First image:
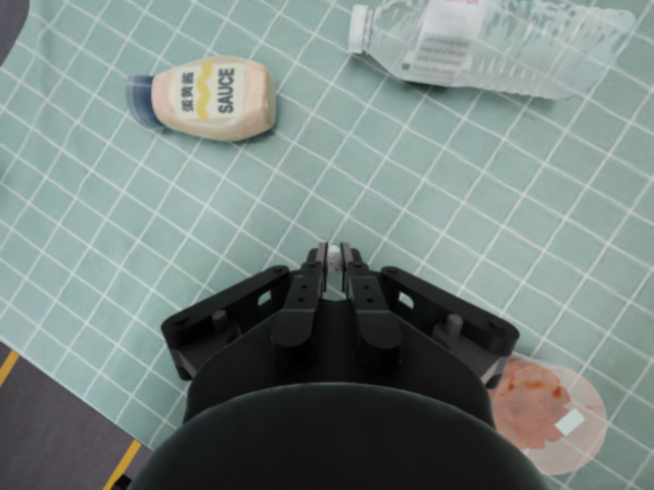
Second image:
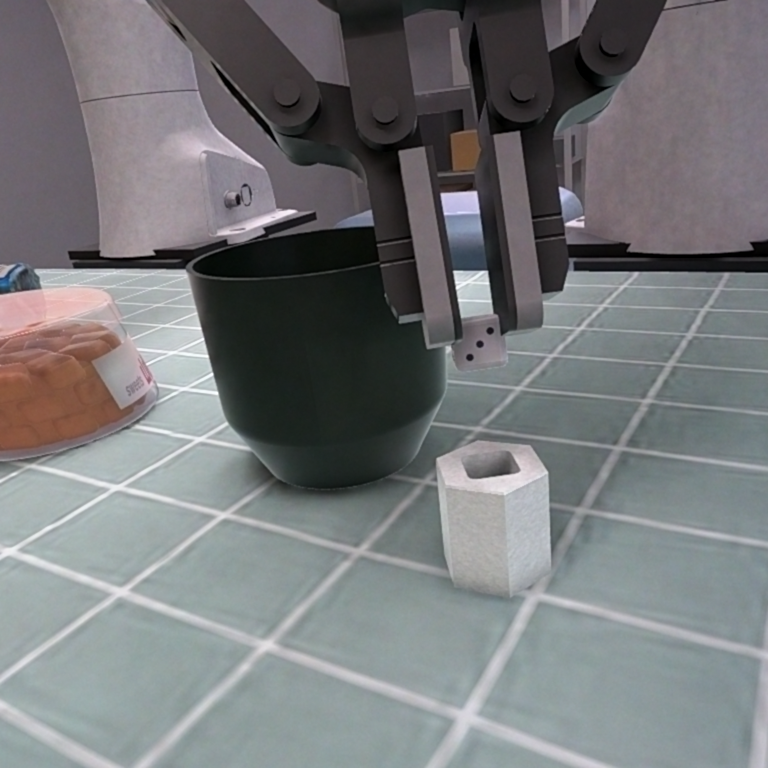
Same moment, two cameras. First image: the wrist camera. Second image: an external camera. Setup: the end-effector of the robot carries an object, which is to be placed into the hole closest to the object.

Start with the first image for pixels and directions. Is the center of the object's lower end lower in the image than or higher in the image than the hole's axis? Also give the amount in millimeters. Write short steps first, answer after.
Leading end at (333, 262), hole at (334, 258)
Gap along the axis ≈ 23.2 mm
Pushed straight in, it lands at (334, 260)
Its miss has a component of 1.7 px down in the image
Scale that way ≈ 1.04 px/mm
Offset = 1.7 / 1.04 = 1.6 mm
So: 1.6 mm lower
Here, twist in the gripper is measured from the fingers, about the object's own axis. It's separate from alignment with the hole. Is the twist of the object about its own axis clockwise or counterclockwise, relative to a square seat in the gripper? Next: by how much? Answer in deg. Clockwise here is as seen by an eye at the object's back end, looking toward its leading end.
1 deg clockwise
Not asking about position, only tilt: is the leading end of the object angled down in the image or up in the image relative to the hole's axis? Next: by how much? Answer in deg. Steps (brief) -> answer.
Leading end at (333, 262)
10 mm back along its center line: (333, 266)
If it were straight, that would be at (333, 263)
The difference has a component of 3.0 px down in the image
At about 1.25 px/mm, that's 3.0 / 1.25 = 2.4 mm
Its back end leans asin(2.4 / 10) = 14° that way, so its leading end points up in the image
So: 14 deg up
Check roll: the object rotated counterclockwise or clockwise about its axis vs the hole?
Clockwise
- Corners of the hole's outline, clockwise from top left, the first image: (327, 252), (340, 252), (340, 264), (328, 265)
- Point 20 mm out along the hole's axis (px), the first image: (333, 260)
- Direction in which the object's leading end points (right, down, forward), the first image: [0.03, -0.23, 0.97]
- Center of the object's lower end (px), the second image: (480, 367)
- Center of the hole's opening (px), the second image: (489, 464)
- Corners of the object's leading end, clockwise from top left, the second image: (453, 368), (502, 361), (509, 366), (457, 374)
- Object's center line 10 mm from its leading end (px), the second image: (474, 322)
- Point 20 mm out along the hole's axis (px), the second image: (484, 383)
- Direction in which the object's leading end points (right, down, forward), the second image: [0.15, 0.98, 0.12]
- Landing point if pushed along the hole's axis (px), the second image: (486, 461)
